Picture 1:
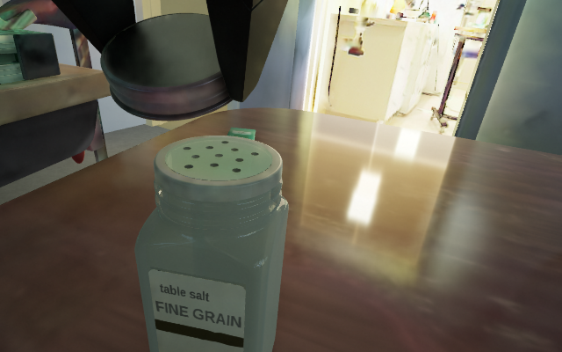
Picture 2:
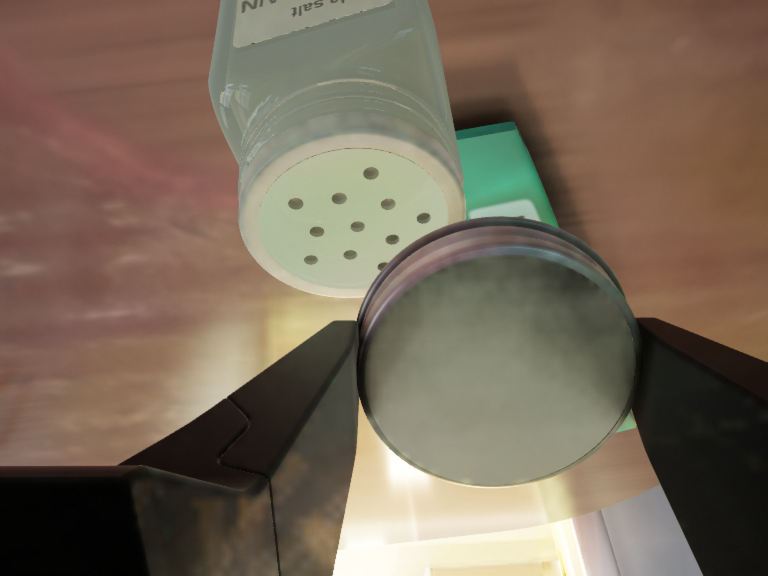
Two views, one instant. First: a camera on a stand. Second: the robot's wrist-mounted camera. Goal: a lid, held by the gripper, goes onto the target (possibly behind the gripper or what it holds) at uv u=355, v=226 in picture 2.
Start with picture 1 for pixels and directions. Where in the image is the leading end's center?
(182, 75)
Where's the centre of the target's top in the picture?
(219, 155)
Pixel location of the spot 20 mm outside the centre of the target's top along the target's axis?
(219, 90)
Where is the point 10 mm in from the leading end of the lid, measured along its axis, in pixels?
(174, 47)
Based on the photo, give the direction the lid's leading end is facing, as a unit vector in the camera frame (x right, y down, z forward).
[0.00, 0.61, 0.79]
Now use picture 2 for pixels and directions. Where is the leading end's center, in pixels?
(490, 345)
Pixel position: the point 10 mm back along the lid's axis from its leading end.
(497, 377)
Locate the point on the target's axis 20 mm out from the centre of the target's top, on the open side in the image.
(363, 317)
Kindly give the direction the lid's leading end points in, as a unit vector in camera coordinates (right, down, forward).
[0.03, -0.41, 0.91]
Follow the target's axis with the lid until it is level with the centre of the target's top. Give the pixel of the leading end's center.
(469, 256)
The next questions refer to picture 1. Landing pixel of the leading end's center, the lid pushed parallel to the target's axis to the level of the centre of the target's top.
(185, 133)
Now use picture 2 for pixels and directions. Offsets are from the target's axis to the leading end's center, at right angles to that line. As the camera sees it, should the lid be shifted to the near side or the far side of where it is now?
the near side
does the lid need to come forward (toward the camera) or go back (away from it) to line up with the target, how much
forward, 12.4 mm
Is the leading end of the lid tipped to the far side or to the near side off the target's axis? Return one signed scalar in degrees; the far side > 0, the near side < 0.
+26
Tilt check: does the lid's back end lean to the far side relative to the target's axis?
No
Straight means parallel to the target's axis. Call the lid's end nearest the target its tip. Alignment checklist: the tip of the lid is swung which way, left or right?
right
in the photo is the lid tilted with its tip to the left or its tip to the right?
right
